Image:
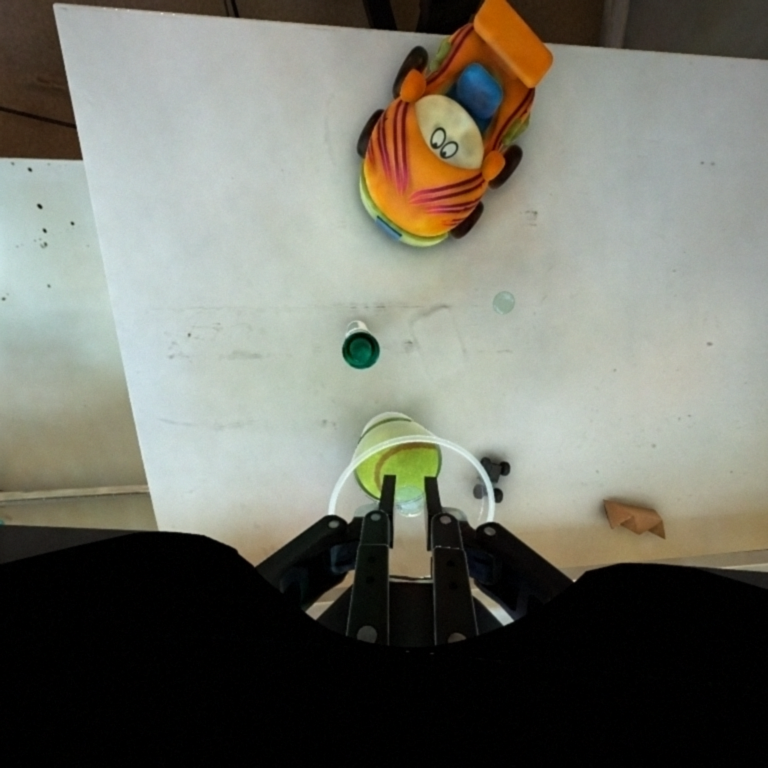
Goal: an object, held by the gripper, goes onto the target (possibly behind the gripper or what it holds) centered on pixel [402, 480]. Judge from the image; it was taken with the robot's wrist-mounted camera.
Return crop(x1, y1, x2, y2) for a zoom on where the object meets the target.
crop(370, 430, 470, 530)
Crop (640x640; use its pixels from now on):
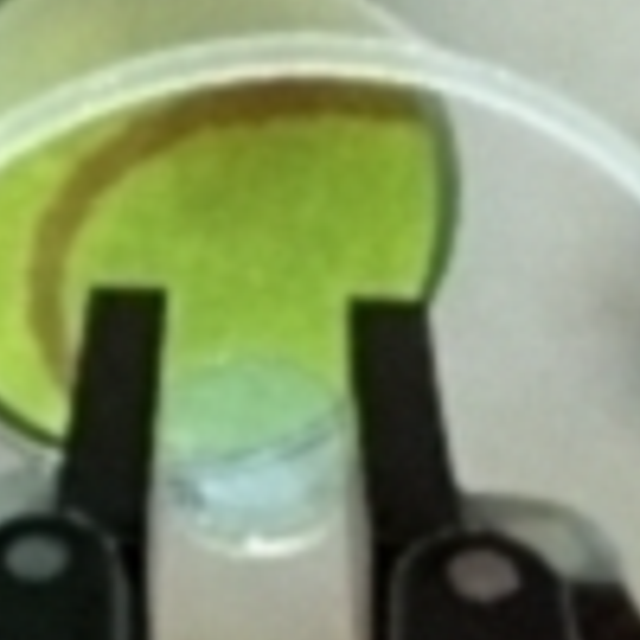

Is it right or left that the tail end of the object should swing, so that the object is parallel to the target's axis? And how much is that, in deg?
Right, 10.2°

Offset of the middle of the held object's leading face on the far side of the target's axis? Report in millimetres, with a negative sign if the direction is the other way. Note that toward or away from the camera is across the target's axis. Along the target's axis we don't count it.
-3.5

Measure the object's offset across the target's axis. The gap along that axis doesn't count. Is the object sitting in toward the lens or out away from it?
in
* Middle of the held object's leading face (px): (251, 435)
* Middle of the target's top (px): (211, 320)
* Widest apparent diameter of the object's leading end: 213 px
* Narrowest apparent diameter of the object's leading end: 183 px
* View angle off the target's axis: 31.7°
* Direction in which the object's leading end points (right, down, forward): [0.08, -0.26, 0.96]
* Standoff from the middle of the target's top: 26.5 mm
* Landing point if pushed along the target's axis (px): (207, 291)
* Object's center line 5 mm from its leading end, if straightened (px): (261, 467)
